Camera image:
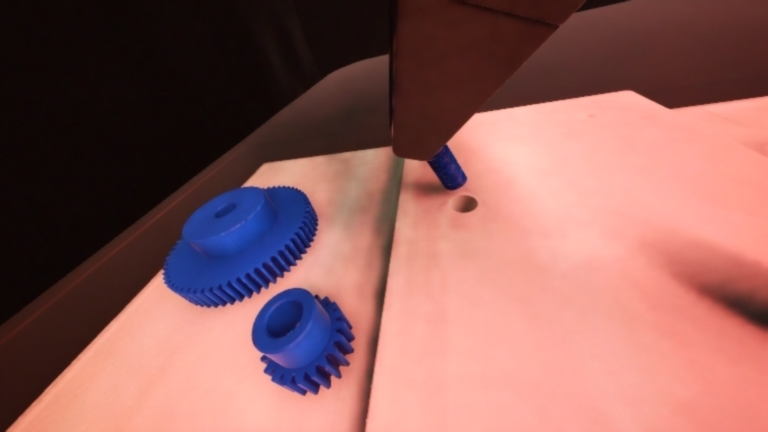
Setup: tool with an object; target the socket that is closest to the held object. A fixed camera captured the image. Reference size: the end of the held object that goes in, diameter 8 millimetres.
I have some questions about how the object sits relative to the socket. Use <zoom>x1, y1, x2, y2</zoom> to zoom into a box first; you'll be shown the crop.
<zoom>420, 120, 530, 230</zoom>
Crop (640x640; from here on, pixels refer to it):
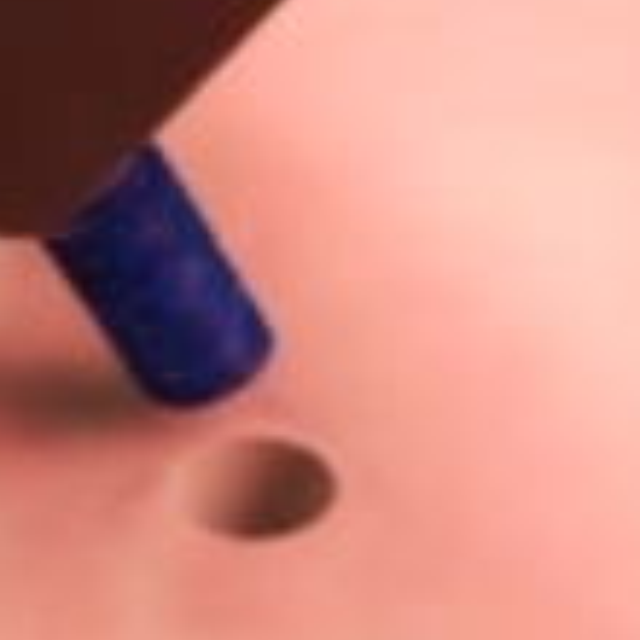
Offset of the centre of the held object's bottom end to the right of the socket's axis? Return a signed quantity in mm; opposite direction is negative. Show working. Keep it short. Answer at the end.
Bottom at [208, 364], socket at [251, 484]
Gap along the axis ≈ 3.6 mm
Pushed straight in, it lands at [208, 411]
Its miss has a component of 42.3 px to the left
Scale that way ≈ 17.59 px/mm
Offset = 42.3 / 17.59 = 2.4 mm
Answer: -2.4
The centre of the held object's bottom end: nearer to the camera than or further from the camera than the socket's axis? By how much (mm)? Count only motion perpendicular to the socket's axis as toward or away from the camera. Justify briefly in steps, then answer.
Bottom at [208, 364], socket at [251, 484]
Gap along the axis ≈ 3.6 mm
Pushed straight in, it lands at [208, 411]
Its miss has a component of 73.8 px further from the camera
Scale that way ≈ 10.57 px/mm
Offset = 73.8 / 10.57 = 7.0 mm
Answer: 7.0 mm further
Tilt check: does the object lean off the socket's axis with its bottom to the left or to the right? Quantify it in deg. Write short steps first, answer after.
Bottom at [208, 364]
10 mm back along its center line: [130, 244]
If it were straight, that would be at [207, 215]
The difference has a component of 77.0 px to the left
At about 18.66 px/mm, that's 77.0 / 18.66 = 4.1 mm
Its upper end leans asin(4.1 / 10) = 24° that way, so its bottom points to the right
Answer: 24° right
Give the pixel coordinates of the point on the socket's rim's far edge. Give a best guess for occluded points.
[250, 436]
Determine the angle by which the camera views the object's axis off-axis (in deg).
53
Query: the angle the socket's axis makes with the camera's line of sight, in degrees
50
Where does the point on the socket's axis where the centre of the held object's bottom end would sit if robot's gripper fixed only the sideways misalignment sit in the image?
[251, 435]
